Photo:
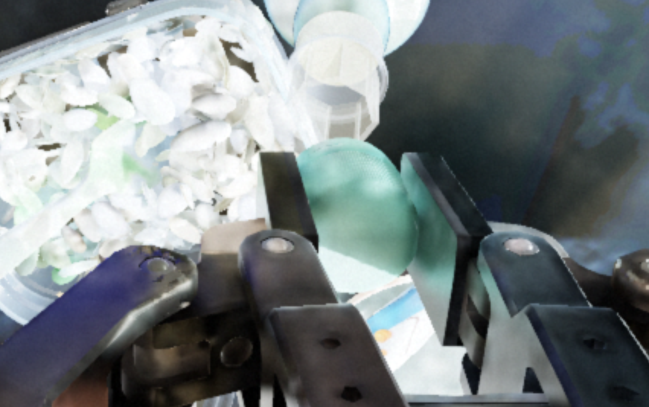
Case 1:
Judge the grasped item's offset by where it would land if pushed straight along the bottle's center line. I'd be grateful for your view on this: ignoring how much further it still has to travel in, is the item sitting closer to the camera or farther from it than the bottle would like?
farther

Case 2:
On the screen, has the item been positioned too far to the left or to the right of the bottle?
It has been positioned too far to the right.

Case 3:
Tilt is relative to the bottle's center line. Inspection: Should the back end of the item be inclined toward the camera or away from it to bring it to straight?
The back end should be inclined 13° away from the camera.

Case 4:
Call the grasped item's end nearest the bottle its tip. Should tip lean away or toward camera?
toward

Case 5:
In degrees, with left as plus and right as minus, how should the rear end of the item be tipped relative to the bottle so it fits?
+11°
